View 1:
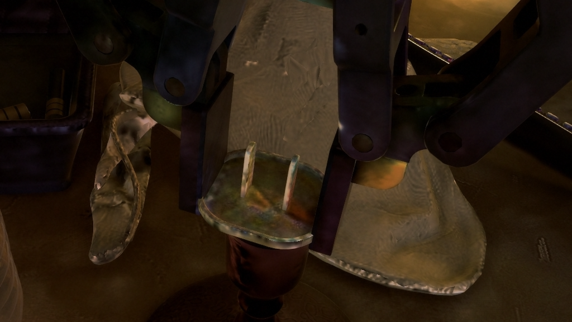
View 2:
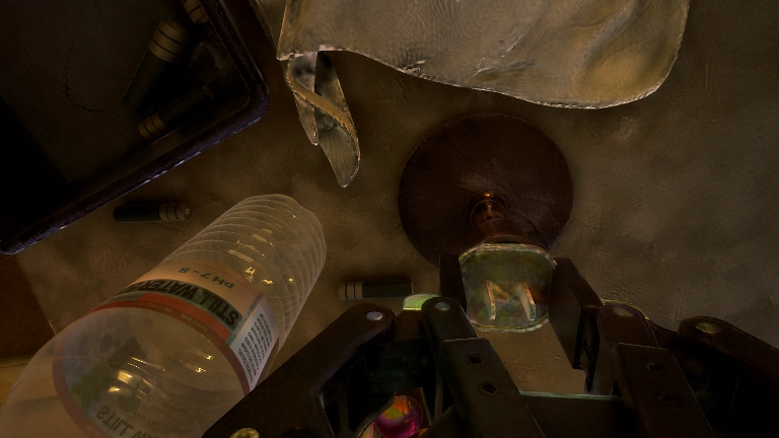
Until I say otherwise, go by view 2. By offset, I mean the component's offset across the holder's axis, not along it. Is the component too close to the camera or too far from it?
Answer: Too far
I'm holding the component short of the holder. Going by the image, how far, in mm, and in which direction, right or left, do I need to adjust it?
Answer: 2 mm, right
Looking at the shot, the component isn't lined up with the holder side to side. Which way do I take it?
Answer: Right
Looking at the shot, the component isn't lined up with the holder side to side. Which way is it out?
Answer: Left
